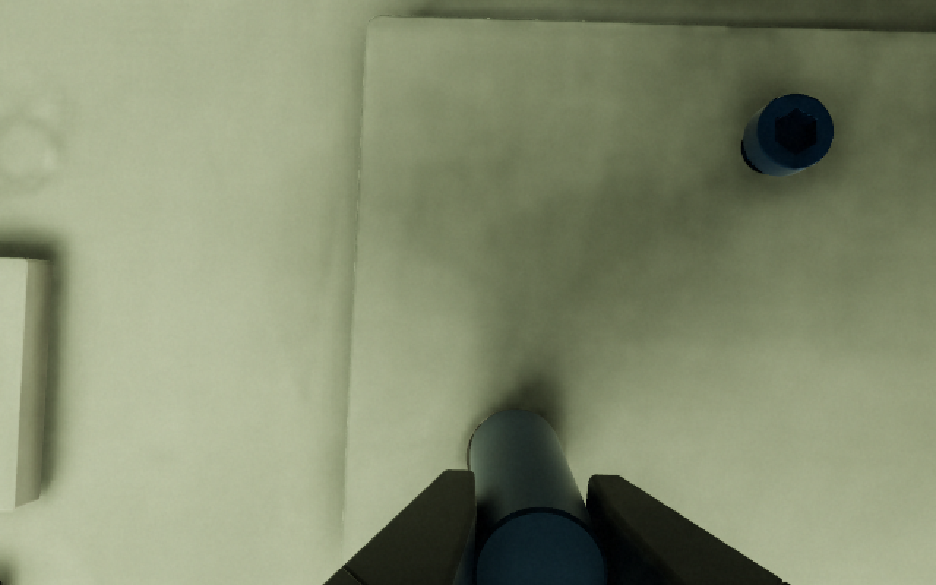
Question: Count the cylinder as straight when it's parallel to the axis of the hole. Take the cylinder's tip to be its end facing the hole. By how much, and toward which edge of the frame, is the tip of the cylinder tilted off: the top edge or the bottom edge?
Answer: 6° toward the top edge

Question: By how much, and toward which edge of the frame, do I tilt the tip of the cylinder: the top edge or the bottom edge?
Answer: 6° toward the bottom edge

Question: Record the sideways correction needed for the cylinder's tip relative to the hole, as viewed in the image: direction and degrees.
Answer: Right, 2°

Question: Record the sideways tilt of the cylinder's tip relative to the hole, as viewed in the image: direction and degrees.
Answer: Left, 2°

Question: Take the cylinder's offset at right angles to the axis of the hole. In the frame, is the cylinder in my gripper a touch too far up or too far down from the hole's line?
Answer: up
